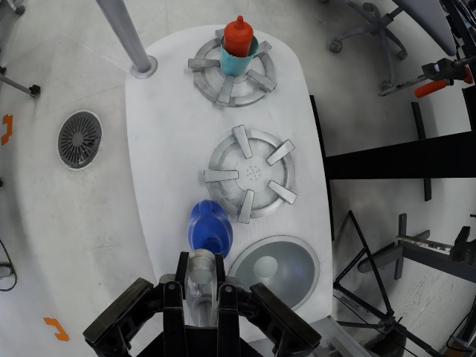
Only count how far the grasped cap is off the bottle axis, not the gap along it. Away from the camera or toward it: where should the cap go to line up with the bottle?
Toward it

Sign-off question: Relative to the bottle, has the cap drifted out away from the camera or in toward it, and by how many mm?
Out away from the camera, 5 mm

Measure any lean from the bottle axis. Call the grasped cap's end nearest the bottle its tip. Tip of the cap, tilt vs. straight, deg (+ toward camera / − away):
17.4°

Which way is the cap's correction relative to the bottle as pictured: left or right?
Right

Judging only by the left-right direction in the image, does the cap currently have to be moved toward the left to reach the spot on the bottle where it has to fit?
No
